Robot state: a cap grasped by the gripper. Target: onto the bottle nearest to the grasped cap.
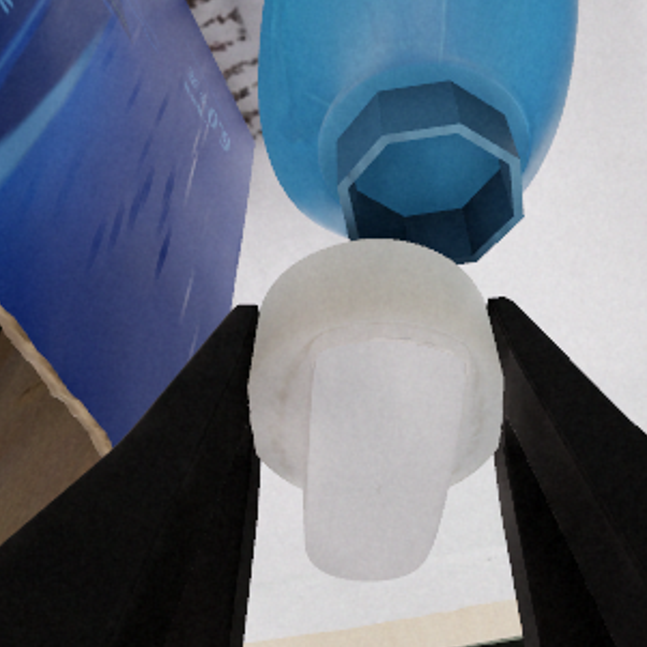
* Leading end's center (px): [372, 330]
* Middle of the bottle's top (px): [432, 202]
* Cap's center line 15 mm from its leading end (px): [376, 424]
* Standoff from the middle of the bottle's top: 9 mm
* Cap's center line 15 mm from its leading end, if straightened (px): [378, 430]
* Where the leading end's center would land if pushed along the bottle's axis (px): [370, 281]
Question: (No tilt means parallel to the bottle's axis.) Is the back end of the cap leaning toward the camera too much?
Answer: Yes
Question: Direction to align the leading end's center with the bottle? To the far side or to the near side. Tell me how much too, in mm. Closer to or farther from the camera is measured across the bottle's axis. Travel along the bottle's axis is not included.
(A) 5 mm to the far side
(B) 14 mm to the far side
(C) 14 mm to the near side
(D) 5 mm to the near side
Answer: C
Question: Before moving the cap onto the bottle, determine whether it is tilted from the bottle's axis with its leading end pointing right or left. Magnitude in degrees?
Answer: 0 degrees
